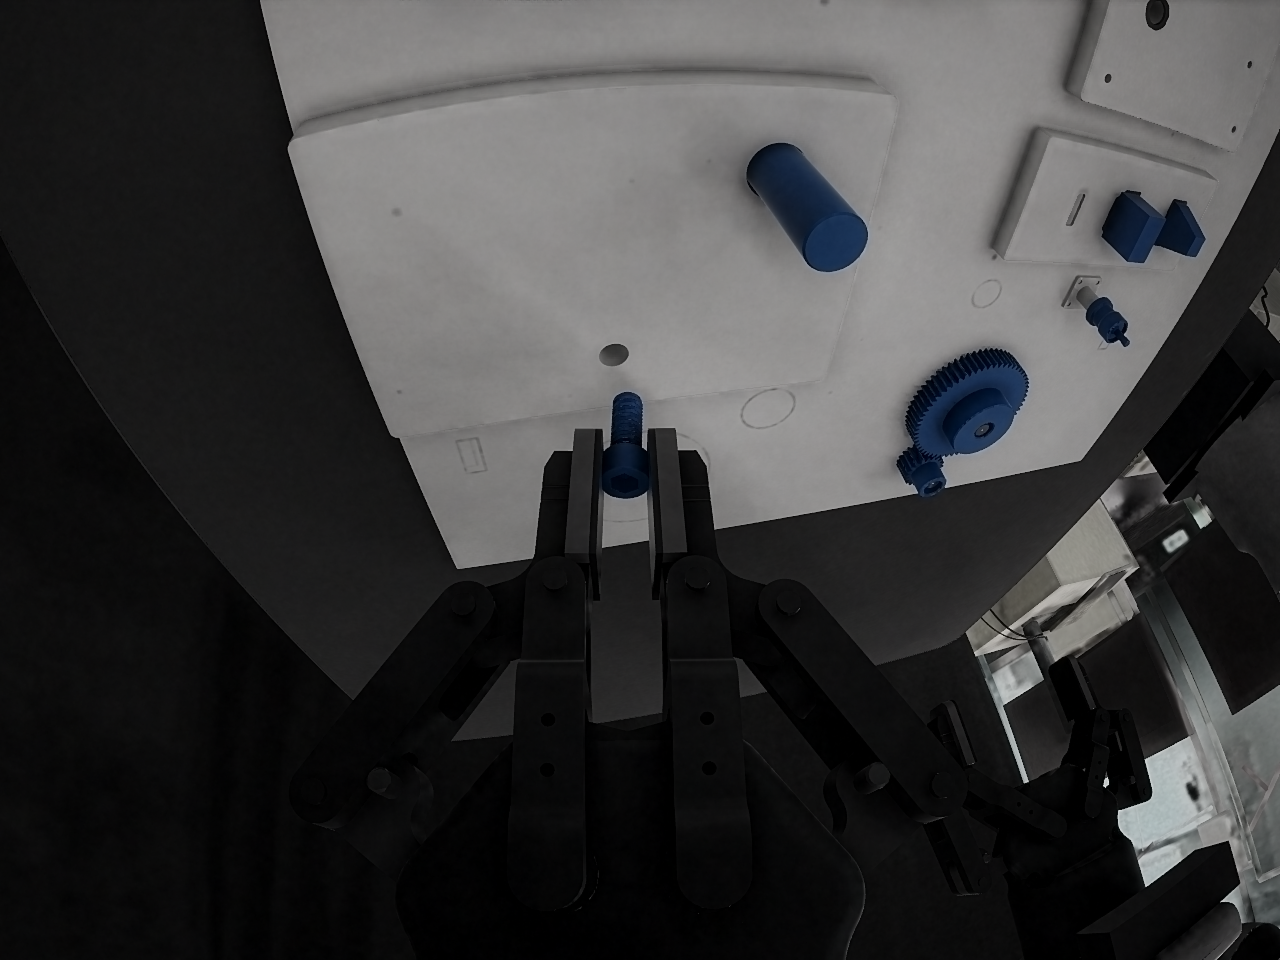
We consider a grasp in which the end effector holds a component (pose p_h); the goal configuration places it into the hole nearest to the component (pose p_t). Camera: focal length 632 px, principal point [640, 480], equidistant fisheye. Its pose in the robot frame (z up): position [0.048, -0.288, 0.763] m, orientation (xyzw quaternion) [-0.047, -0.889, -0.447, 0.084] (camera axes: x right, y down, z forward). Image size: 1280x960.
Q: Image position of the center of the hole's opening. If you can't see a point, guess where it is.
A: [613, 355]

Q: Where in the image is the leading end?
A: [627, 402]

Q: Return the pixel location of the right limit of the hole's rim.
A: [628, 351]

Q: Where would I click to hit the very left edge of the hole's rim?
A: [599, 359]

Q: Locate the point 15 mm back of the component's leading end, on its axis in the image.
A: [626, 443]

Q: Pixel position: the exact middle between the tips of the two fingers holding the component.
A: [625, 473]

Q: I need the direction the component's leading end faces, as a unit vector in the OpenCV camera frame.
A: [0.01, -0.78, 0.62]

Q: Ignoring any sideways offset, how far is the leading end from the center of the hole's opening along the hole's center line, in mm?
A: 24.4 mm

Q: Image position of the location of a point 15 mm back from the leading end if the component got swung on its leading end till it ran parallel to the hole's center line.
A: [638, 443]

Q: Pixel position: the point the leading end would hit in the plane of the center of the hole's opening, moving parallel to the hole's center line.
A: [613, 345]

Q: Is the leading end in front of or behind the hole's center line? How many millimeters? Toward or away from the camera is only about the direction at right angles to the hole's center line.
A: in front, 4.2 mm

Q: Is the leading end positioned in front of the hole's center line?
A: yes

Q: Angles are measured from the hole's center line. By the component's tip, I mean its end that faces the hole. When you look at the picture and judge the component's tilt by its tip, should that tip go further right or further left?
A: The tip should go further left.

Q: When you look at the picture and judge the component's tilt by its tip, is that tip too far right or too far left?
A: The tip is too far right.

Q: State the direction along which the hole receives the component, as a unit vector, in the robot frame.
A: [0.00, 0.00, -1.00]

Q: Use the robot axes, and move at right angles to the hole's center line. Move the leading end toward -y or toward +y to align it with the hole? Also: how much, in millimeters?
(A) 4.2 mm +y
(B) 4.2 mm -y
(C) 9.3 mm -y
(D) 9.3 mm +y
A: A

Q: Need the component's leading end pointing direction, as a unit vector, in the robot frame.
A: [-0.20, 0.03, -0.98]

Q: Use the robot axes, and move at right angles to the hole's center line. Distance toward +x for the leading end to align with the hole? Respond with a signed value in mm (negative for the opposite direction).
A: 0.0

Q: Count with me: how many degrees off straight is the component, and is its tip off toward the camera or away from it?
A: 4 degrees, away from the camera.

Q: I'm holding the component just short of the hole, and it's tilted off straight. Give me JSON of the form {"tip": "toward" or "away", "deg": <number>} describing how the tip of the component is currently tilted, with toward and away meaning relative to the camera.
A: {"tip": "away", "deg": 4}
